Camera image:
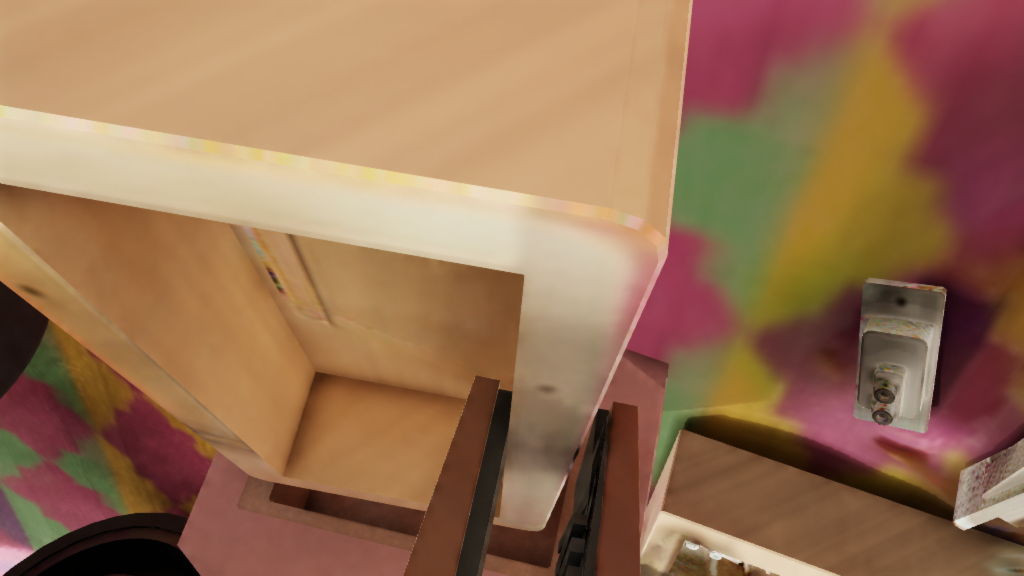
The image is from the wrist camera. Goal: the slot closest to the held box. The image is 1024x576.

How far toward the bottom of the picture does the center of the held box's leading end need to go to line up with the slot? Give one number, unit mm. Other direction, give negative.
3
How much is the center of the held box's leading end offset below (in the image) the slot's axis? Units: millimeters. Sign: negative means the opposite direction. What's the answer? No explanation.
-3
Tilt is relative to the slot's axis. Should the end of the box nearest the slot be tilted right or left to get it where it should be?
right
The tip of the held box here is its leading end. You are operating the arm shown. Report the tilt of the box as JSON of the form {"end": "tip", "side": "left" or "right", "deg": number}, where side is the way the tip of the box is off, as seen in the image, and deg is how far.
{"end": "tip", "side": "left", "deg": 9}
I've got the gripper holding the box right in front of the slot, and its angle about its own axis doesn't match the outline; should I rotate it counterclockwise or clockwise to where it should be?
Rotate it 4° clockwise.
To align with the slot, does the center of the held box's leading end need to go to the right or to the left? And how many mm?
right, 1 mm
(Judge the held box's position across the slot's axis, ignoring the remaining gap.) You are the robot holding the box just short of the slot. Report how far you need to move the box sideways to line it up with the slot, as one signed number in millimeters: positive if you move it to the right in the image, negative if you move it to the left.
+1 mm
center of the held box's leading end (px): [410, 442]
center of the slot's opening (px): [422, 465]
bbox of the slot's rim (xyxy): [267, 376, 578, 569]
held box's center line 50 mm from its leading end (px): [391, 385]
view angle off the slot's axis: 20°
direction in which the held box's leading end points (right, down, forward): [-0.03, 0.44, 0.90]
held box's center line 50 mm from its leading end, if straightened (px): [359, 379]
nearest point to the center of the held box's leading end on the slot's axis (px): [413, 454]
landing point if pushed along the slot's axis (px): [420, 454]
